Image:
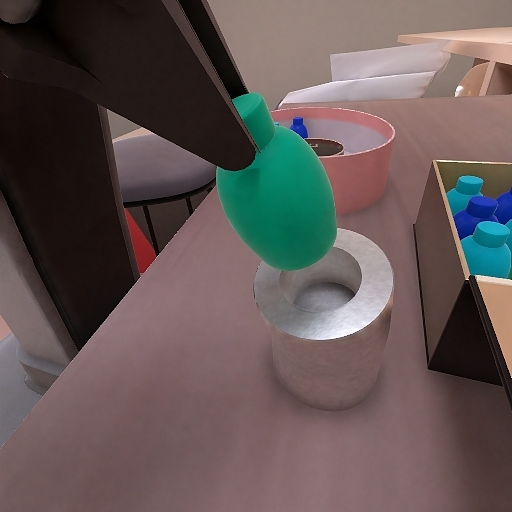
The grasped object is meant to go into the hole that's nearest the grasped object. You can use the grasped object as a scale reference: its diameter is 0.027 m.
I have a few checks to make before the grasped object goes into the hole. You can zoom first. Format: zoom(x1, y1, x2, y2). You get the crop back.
zoom(120, 100, 420, 400)
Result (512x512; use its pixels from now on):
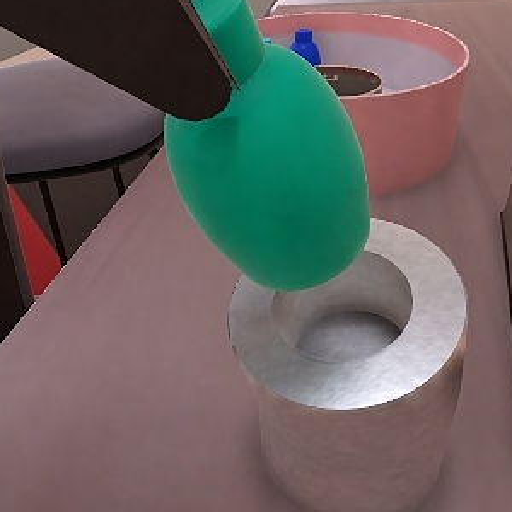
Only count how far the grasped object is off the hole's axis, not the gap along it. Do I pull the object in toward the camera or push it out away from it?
Push it out away from the camera, 3.9 mm.
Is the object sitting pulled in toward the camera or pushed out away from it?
Pulled in toward the camera, 3.9 mm.
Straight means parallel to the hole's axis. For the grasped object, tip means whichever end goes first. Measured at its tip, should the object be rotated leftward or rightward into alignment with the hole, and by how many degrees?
Leftward, 9°
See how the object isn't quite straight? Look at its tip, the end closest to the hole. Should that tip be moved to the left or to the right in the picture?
Left
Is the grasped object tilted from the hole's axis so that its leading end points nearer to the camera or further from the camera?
Nearer
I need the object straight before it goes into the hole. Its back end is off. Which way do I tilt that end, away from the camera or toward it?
Toward the camera.
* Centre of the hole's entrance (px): [339, 300]
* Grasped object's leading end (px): [304, 240]
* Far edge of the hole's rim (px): [327, 250]
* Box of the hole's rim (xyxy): [271, 248, 412, 361]
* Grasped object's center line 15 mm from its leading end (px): [272, 176]
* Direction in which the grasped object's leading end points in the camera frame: [0.42, 0.61, 0.67]
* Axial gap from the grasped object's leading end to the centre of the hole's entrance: 24.3 mm
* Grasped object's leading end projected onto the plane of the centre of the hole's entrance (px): [324, 319]
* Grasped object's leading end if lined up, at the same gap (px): [323, 219]
